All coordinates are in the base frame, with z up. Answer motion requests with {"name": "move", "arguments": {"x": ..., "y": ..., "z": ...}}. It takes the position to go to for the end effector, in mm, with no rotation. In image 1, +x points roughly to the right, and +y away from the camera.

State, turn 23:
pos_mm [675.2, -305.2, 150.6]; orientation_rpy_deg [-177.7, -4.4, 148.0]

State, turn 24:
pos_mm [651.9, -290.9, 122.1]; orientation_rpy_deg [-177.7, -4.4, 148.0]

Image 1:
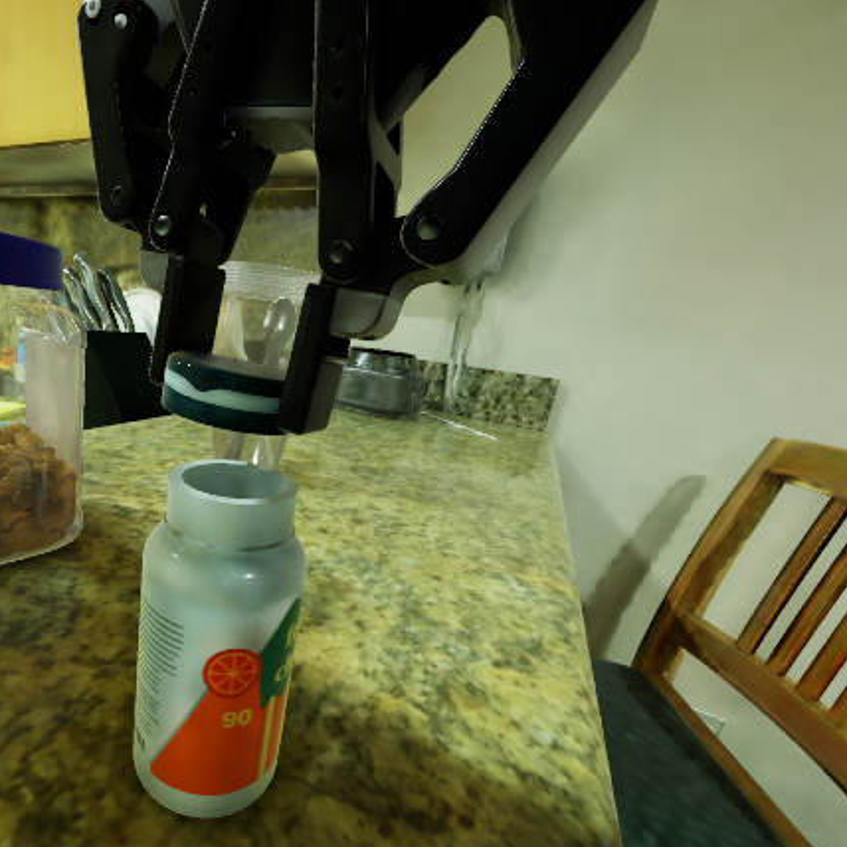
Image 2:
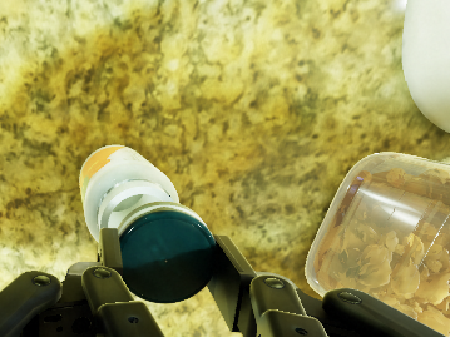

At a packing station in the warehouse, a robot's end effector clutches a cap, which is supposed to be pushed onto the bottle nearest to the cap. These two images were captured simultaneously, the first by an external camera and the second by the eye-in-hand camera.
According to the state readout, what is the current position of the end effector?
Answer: [651.9, -290.9, 122.1]
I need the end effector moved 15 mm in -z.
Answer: {"name": "move", "arguments": {"x": 651.9, "y": -290.9, "z": 107.1}}
